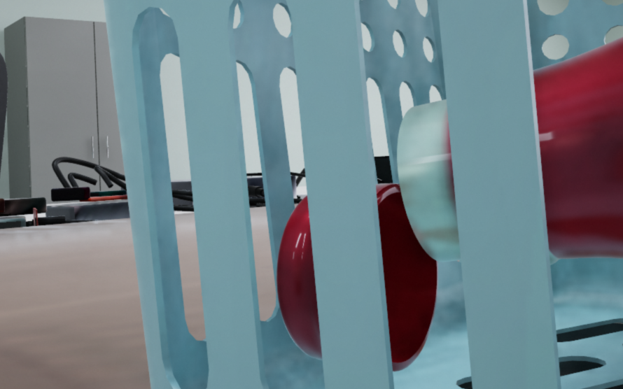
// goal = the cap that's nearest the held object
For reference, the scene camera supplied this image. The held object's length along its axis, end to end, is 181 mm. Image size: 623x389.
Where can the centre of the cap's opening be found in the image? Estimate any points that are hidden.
(401, 276)

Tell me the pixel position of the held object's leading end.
(432, 182)

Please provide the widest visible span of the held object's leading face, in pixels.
158 px

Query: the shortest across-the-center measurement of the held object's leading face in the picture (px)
60 px

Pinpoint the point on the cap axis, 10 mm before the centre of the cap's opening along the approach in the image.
(455, 278)

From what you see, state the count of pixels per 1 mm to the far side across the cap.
2.6

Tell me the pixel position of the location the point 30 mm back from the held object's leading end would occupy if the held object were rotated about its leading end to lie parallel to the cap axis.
(606, 177)

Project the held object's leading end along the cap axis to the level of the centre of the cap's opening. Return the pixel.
(416, 183)

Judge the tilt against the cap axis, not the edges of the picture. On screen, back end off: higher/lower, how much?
Higher, 7°

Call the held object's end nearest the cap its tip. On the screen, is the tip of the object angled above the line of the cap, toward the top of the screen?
No

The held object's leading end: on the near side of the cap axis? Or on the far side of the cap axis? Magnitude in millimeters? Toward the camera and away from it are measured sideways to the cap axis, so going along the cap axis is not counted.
far side, 6.8 mm

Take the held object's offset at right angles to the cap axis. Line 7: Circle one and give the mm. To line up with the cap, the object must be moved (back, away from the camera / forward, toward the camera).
Forward, toward the camera, 6.8 mm

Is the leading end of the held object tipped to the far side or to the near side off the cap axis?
near side
